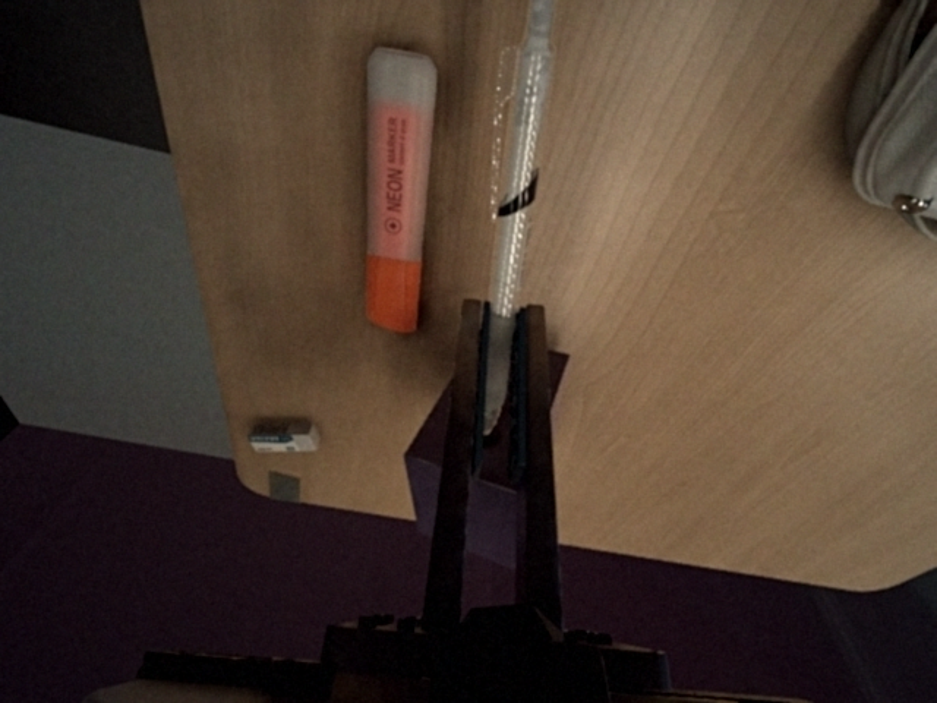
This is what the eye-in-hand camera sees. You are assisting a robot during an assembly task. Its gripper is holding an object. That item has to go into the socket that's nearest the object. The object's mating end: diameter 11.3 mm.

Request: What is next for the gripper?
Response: Tilt the object's tail end 4.9° to the left and 3.9° toward the viewer, pivoting on its leading end. Then push it straight in.
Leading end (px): (485, 431)
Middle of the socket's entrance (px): (485, 435)
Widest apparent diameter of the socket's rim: 31 px
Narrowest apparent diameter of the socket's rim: 25 px
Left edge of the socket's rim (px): (470, 435)
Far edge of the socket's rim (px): (485, 423)
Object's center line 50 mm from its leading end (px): (498, 331)
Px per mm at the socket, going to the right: 2.4
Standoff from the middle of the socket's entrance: 0.2 cm
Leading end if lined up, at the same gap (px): (485, 432)
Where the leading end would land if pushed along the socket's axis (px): (485, 434)
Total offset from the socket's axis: 0.0 cm
